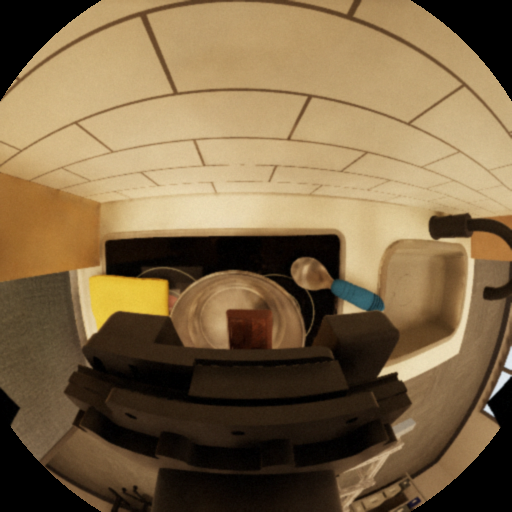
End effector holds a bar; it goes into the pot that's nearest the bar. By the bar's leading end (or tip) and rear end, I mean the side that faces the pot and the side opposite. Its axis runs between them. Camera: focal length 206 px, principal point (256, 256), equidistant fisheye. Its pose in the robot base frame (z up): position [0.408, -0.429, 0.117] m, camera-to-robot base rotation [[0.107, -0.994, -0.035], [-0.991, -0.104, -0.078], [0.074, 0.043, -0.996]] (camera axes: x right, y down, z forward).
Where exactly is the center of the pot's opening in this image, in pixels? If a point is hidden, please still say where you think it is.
(236, 342)
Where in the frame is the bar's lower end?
(250, 350)
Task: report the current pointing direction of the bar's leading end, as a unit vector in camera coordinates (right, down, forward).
[0.07, -0.08, 0.99]
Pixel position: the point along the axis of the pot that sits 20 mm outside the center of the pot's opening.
(235, 354)
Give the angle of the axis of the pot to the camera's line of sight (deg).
27 degrees
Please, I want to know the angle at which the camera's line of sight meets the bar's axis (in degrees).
31 degrees
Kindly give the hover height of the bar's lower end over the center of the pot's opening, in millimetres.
7.9 mm
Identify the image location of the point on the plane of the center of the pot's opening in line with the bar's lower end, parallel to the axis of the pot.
(249, 345)
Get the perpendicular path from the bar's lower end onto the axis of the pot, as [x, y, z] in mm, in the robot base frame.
[1.8, 11.5, 0.0]
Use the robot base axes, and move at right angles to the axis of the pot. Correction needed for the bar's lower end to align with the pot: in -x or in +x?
+x
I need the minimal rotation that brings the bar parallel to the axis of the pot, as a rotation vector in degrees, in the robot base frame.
[8, 3, 0]
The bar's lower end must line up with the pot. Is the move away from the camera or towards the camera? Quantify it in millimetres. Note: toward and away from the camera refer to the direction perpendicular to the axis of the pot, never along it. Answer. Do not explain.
towards, 3.2 mm
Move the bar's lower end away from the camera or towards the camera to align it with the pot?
towards
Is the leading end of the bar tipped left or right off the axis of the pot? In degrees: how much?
right, 8 degrees
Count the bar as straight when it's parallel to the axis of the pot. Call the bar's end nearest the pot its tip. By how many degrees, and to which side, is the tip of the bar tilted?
8° to the right
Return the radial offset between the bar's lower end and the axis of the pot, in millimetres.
11.7 mm
